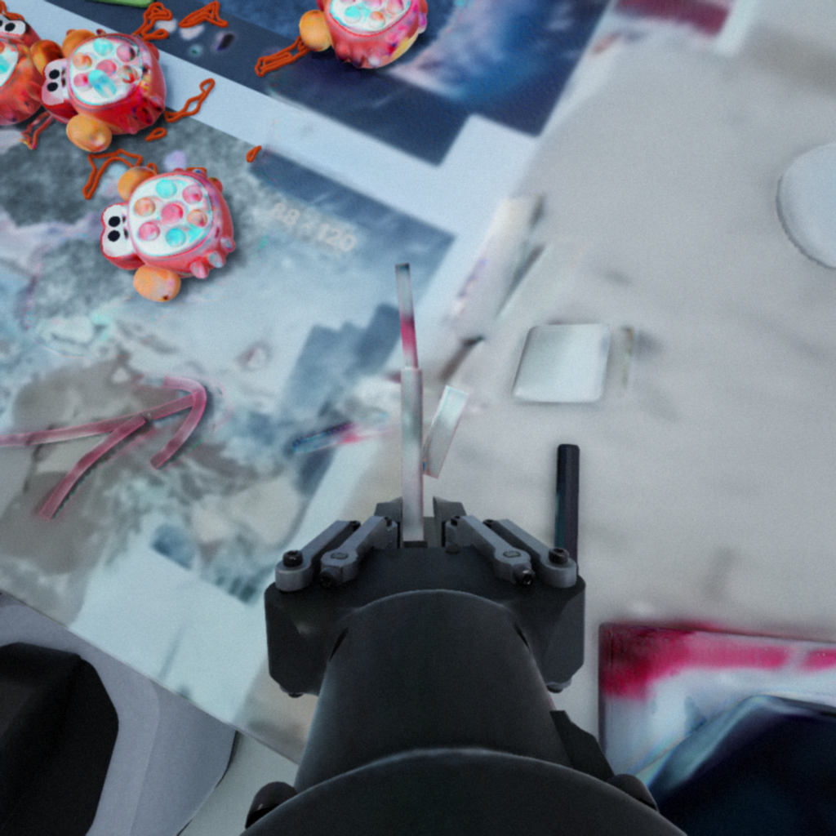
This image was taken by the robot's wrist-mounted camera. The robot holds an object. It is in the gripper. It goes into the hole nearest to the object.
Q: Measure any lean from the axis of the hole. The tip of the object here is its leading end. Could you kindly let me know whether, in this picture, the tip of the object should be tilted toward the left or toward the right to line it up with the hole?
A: The tip should be tilted toward the left.

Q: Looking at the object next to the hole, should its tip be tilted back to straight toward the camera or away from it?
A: Its tip should be tilted back away from the camera.

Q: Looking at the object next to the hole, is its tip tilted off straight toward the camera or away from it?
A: Its tip is tilted off toward the camera.

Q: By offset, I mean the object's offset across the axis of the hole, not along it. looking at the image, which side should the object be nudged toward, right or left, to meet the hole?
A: right

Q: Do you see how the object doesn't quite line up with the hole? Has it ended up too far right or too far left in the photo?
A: It's ended up too far left.
